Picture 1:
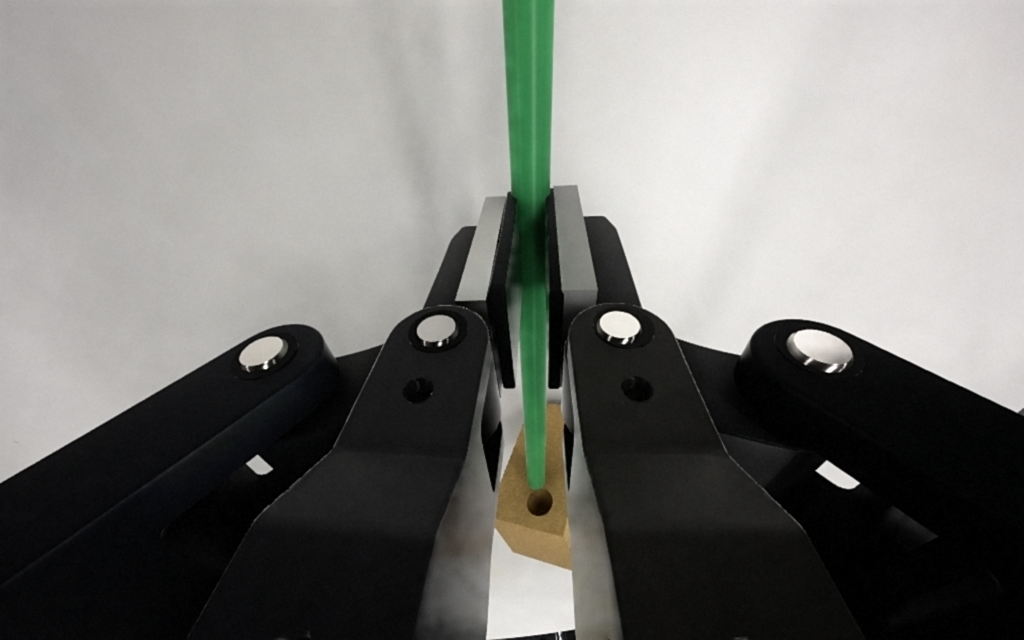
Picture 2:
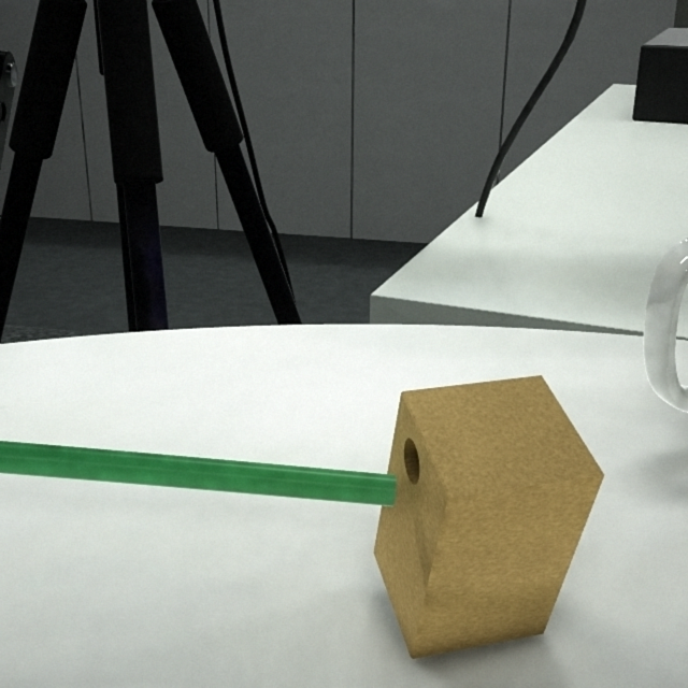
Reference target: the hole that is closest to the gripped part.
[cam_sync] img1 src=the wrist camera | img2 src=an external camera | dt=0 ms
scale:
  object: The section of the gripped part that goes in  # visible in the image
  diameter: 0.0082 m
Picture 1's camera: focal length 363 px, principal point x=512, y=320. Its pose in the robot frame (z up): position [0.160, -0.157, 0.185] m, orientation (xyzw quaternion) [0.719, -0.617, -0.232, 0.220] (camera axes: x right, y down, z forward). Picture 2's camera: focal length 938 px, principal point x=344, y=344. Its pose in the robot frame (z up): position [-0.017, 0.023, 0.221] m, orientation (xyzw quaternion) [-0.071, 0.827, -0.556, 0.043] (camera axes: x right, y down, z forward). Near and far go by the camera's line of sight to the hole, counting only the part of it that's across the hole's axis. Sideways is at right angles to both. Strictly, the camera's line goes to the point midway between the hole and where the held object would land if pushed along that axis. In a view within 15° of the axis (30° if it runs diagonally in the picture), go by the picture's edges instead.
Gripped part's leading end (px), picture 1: x=536, y=480
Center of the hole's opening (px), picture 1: x=539, y=502
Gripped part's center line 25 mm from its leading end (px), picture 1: x=535, y=453
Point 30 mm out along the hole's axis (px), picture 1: x=519, y=465
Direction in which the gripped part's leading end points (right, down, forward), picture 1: [0.05, 0.74, 0.67]
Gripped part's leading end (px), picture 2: x=394, y=490
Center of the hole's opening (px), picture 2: x=411, y=461
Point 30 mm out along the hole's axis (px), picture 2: x=295, y=477
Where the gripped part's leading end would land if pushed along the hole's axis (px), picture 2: x=411, y=488
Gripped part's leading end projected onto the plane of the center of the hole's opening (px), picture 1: x=538, y=485
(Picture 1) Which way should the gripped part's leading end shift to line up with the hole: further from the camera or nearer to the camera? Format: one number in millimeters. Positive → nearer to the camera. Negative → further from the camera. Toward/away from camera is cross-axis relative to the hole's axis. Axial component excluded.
6.9
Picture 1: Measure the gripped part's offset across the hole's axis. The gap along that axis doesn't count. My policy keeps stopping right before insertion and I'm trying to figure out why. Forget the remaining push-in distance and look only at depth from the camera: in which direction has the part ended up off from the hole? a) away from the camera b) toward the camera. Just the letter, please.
a
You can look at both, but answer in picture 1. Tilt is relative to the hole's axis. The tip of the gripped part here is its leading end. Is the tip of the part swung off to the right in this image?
No.
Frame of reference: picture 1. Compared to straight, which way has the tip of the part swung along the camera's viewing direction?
Away from the camera
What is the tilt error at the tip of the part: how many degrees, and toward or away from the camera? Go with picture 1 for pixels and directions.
12° away from the camera
